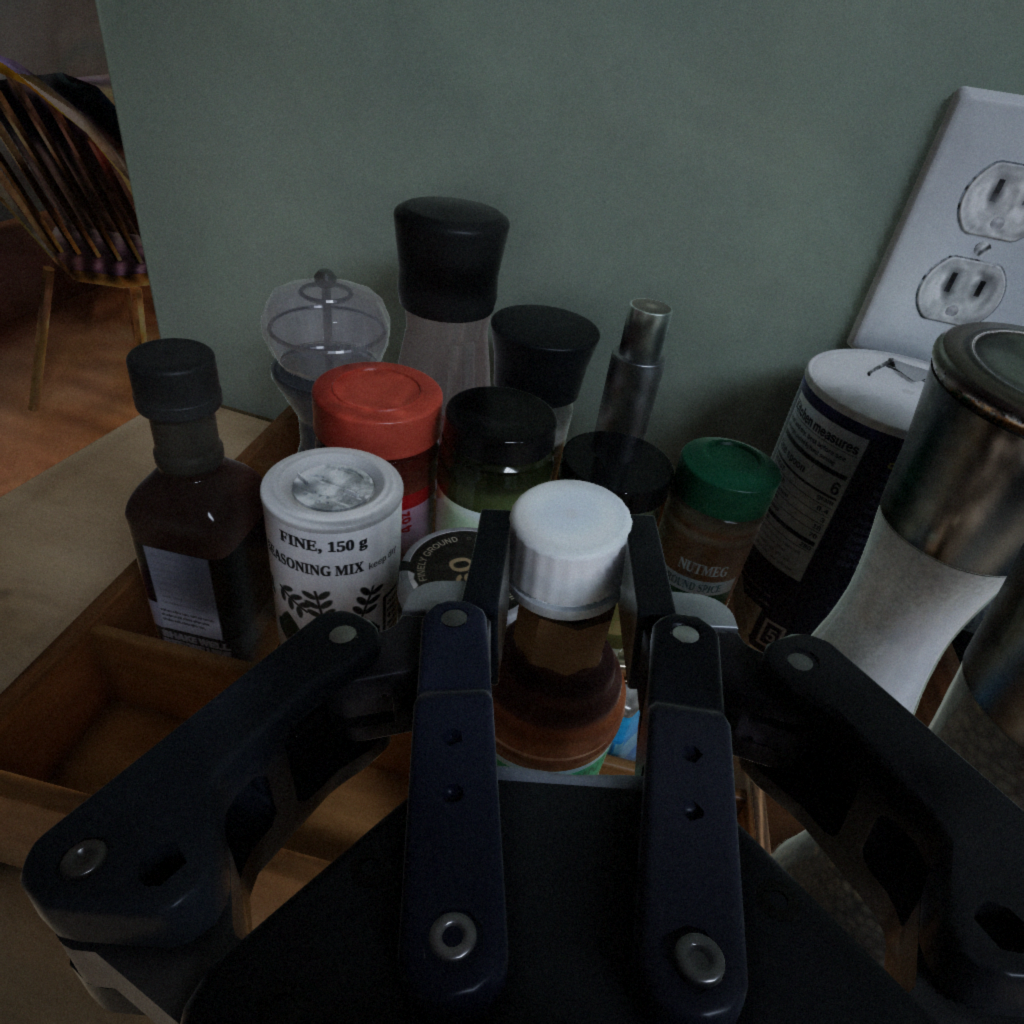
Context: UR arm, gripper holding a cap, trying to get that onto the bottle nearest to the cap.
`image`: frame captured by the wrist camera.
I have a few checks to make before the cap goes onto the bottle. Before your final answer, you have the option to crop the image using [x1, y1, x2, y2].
[440, 450, 640, 650]
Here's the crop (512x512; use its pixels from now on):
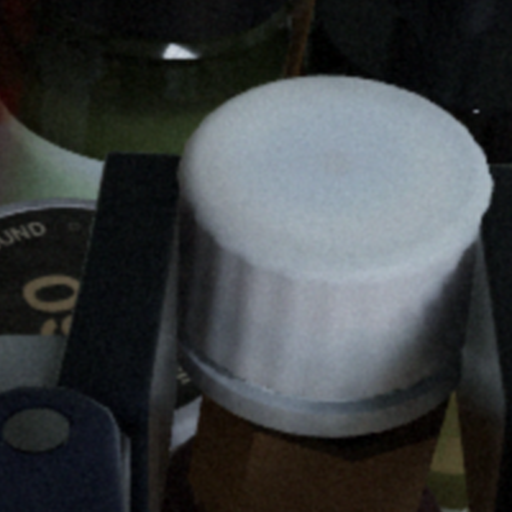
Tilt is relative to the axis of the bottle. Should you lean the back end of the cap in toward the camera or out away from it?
away
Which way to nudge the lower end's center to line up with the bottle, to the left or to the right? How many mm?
Right, 2.2 mm
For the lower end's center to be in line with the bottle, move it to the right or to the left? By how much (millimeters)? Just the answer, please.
Right, 2.2 mm
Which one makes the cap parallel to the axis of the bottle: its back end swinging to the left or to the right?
Right
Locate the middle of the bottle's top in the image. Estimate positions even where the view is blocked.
(333, 365)
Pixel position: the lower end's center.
(321, 318)
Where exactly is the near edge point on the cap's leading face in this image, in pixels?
(294, 436)
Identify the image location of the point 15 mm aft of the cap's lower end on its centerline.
(331, 200)
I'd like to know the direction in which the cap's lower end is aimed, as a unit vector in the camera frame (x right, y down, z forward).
[-0.01, 0.76, 0.65]
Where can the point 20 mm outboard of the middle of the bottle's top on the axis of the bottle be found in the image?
(371, 206)
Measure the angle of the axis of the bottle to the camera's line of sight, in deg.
47.3°
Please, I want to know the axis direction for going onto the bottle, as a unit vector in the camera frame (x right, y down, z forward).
[-0.12, 0.79, 0.60]
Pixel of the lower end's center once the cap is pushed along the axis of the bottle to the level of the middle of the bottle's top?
(311, 361)
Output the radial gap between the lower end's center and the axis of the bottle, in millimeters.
2.2 mm
